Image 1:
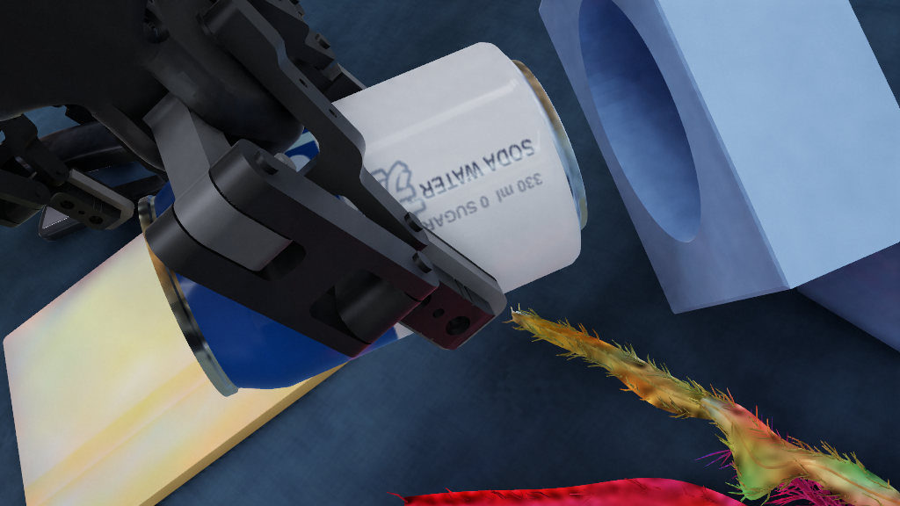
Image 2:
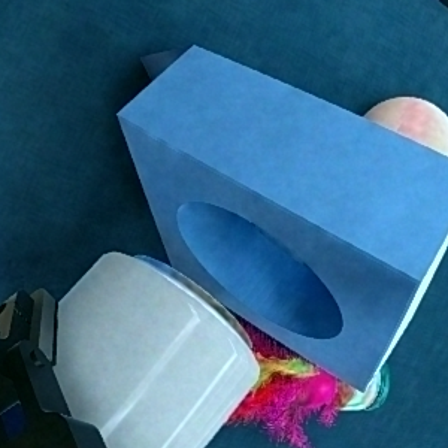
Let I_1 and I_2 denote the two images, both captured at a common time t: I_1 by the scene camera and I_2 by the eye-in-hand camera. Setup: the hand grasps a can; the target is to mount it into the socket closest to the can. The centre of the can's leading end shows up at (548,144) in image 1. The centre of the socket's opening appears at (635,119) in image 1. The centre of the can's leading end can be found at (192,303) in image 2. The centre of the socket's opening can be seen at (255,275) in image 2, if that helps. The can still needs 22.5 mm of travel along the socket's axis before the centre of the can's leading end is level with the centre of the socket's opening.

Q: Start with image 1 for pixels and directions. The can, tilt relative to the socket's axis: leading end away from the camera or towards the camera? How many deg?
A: Away, 2 degrees

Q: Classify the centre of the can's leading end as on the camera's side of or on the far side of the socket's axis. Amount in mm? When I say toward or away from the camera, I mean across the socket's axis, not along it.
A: Far side, 10 mm
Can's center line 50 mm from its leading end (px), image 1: (382,214)
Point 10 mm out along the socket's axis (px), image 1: (601,133)
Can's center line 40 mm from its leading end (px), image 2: (114,394)
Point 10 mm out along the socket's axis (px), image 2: (238,296)
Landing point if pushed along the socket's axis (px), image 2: (233,256)
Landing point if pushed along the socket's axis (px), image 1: (622,113)
